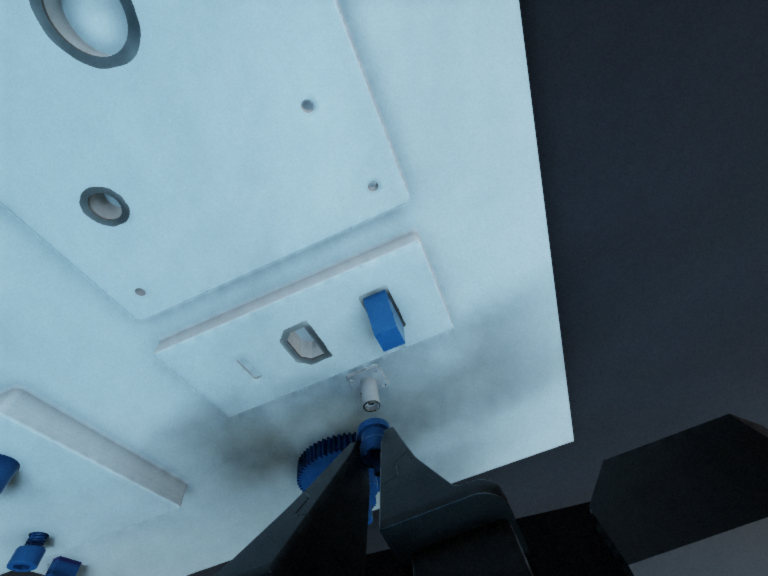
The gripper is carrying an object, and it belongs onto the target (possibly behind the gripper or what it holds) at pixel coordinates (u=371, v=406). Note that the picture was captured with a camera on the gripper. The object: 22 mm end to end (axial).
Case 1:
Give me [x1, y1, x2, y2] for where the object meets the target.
[300, 390, 440, 530]
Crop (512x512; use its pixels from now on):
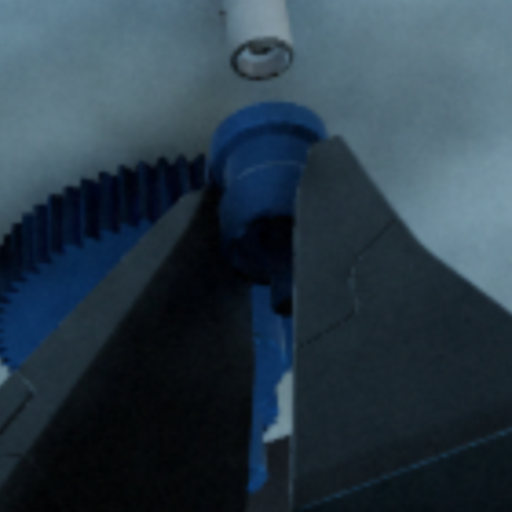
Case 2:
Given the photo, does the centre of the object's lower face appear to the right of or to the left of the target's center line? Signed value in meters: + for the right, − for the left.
-0.0006
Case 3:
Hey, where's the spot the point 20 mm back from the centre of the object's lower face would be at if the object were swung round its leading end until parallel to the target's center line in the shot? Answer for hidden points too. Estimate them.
(291, 301)
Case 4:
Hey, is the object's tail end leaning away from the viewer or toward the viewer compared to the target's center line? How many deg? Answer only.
Toward, 8 degrees
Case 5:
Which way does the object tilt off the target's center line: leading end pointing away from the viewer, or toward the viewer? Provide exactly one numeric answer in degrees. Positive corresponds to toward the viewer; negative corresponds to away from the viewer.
-8
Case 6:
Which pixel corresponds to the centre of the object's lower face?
(268, 141)
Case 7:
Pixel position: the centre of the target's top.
(262, 61)
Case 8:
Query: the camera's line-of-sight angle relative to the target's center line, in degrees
54 degrees
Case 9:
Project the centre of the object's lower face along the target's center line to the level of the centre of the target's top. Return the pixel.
(257, 60)
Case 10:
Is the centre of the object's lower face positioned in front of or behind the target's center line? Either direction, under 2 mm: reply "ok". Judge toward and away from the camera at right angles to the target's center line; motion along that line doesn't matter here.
ok
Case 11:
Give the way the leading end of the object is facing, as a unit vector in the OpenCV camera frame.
[-0.12, -0.46, 0.88]
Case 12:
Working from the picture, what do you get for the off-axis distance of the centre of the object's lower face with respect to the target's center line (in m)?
0.0008 m
